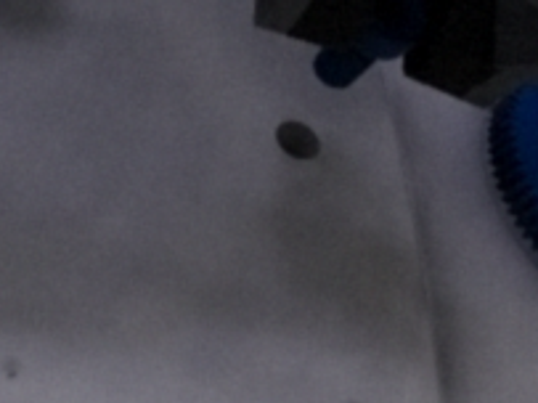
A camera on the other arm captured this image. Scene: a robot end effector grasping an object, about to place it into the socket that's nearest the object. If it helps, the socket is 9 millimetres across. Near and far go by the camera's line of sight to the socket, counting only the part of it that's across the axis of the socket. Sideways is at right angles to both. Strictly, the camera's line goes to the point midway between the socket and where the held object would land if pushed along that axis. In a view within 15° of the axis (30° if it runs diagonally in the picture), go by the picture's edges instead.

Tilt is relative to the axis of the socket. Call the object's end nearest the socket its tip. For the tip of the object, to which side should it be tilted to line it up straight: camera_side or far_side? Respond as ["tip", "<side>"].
["tip", "camera_side"]
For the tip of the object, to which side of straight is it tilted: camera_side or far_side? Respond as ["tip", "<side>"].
["tip", "far_side"]
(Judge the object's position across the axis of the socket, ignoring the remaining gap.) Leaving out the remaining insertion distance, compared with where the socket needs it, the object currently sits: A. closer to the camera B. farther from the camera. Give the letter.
B
